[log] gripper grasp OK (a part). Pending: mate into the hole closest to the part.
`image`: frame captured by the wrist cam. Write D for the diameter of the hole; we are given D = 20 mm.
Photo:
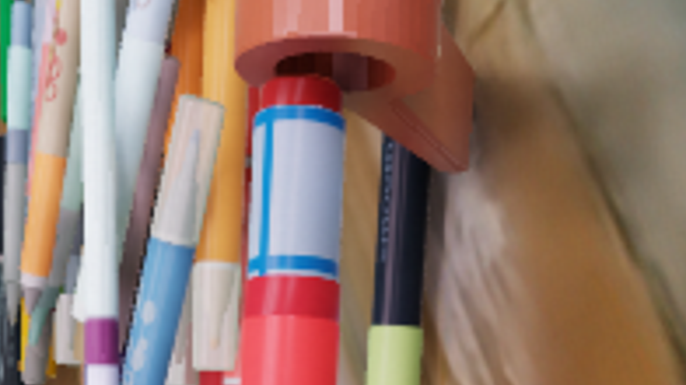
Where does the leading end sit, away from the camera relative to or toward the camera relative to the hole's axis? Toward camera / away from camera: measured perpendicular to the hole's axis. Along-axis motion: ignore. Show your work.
Leading end at (301, 87), hole at (334, 73)
Gap along the axis ≈ 0.7 mm
Pushed straight in, it lands at (301, 82)
Its miss has a component of 10.9 px away from the camera
Scale that way ≈ 1.98 px/mm
Offset = 10.9 / 1.98 = 5.5 mm
Final answer: away
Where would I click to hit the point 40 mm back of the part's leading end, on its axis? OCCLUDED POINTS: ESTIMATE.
(291, 324)
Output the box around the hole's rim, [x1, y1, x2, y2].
[273, 51, 396, 92]
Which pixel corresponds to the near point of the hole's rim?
(337, 51)
